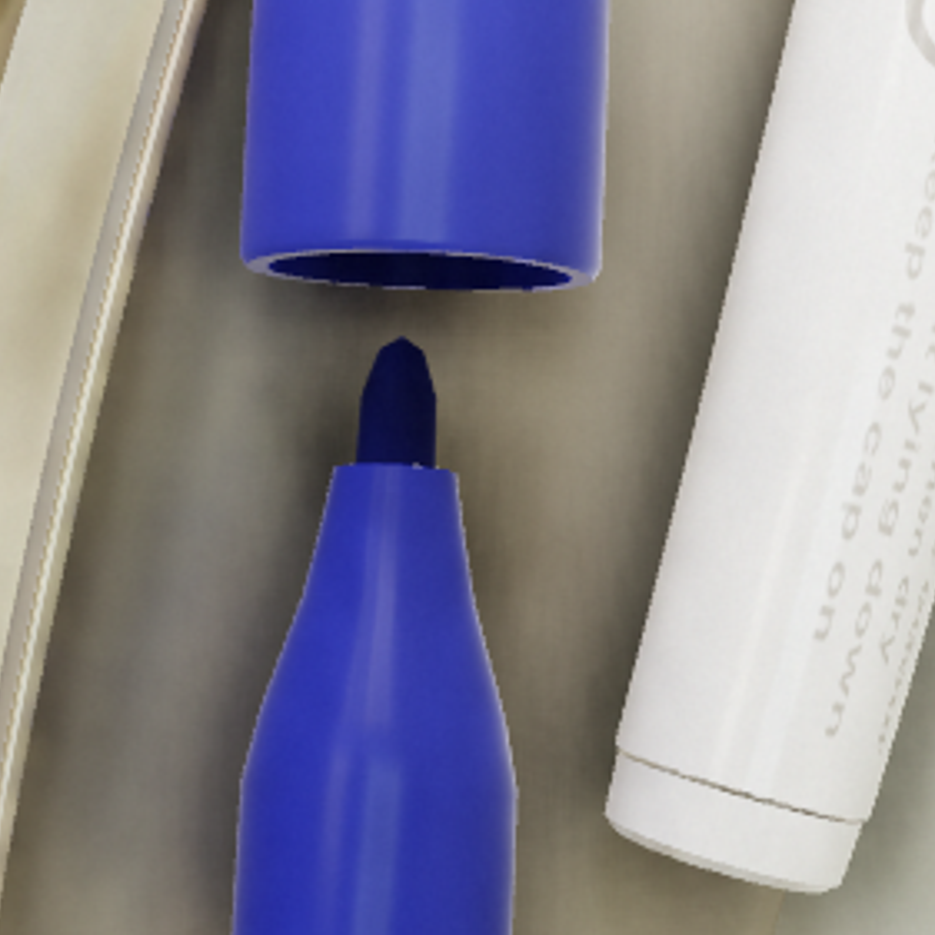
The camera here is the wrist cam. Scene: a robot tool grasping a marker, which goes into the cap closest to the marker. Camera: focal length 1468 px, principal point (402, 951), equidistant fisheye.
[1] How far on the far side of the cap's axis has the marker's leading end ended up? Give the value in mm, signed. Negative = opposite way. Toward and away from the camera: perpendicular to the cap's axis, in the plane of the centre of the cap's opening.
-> 5
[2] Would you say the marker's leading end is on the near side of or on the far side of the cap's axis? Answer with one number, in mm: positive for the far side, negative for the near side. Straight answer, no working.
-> 5
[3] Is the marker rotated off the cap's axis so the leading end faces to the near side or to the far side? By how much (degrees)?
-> far side, 7 degrees
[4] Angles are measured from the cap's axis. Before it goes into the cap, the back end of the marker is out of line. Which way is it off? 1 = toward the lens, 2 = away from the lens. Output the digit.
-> 1
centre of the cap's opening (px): (419, 270)
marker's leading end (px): (402, 335)
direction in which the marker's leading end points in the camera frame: [0.05, -0.97, -0.23]
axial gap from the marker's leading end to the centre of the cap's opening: 3 mm
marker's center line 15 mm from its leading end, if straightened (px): (390, 607)
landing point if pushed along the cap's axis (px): (404, 280)
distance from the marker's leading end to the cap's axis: 5 mm
